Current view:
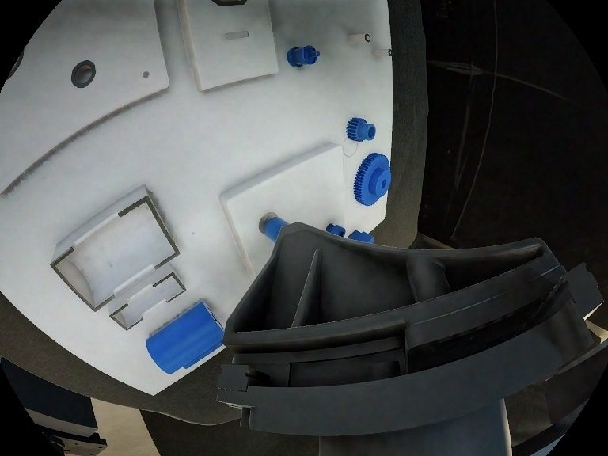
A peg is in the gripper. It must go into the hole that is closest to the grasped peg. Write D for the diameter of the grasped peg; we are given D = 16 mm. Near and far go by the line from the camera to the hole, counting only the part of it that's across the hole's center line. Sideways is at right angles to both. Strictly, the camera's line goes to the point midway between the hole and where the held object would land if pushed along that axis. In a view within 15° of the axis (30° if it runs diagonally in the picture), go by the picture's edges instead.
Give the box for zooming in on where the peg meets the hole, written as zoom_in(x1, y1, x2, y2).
zoom_in(220, 170, 320, 270)
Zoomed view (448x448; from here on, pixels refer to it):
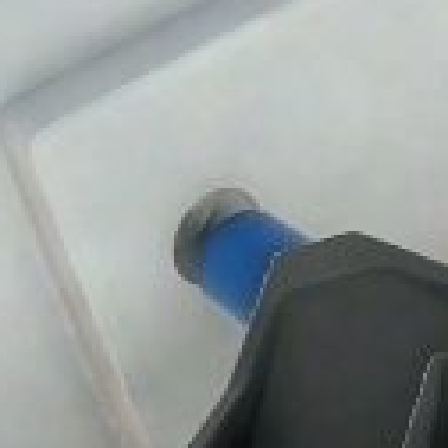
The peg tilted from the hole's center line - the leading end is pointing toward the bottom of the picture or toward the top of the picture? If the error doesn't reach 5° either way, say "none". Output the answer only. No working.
none
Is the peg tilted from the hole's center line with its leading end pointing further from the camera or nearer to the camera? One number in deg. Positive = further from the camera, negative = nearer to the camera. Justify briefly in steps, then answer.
If it were straight, the peg would be seen about 46° from end-on
It's seen about 35° from end-on
Its tail end leans 46 - 35 = 11° nearer to the camera, so its leading end points further from the camera
=> 11
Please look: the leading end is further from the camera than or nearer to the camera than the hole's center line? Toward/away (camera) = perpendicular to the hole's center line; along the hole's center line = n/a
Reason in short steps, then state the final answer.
Leading end at (244, 260), hole at (218, 238)
Gap along the axis ≈ 10.6 mm
Pushed straight in, it lands at (204, 231)
Its miss has a component of 15.5 px nearer to the camera
Scale that way ≈ 4.65 px/mm
Offset = 15.5 / 4.65 = 3.3 mm
=> nearer
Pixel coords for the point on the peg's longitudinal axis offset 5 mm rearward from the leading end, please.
(260, 271)
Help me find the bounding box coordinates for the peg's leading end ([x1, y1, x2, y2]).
[195, 208, 290, 310]
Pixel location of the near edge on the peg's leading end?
(207, 234)
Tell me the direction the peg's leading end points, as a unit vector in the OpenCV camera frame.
[-0.57, -0.33, 0.75]
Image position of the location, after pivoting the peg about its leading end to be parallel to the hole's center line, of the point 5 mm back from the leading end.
(264, 275)
